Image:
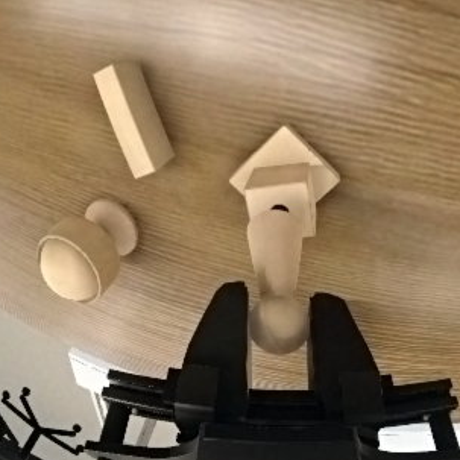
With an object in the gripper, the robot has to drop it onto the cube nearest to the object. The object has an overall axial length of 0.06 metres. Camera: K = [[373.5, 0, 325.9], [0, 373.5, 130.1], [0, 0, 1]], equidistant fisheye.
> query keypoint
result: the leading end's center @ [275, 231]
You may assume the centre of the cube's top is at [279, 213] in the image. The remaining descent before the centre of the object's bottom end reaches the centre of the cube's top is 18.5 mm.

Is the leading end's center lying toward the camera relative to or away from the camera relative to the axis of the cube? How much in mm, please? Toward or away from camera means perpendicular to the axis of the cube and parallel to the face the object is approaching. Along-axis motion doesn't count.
0 mm
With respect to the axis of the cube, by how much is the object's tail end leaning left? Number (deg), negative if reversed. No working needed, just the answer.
-9
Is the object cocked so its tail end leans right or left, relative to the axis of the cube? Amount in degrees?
Right, 9°
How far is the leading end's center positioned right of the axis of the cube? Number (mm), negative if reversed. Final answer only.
0
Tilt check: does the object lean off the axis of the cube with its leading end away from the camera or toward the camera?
Toward
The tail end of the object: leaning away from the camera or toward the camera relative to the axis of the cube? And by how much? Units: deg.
Away, 8°
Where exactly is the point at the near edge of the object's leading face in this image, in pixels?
[281, 209]
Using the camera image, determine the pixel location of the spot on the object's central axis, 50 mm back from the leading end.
[279, 324]
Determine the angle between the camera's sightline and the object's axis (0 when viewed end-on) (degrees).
39°
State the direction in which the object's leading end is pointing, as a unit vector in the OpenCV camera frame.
[-0.13, -0.40, 0.91]
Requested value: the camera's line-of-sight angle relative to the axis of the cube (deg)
27°
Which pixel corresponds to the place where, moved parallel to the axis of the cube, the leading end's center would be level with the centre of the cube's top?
[279, 212]
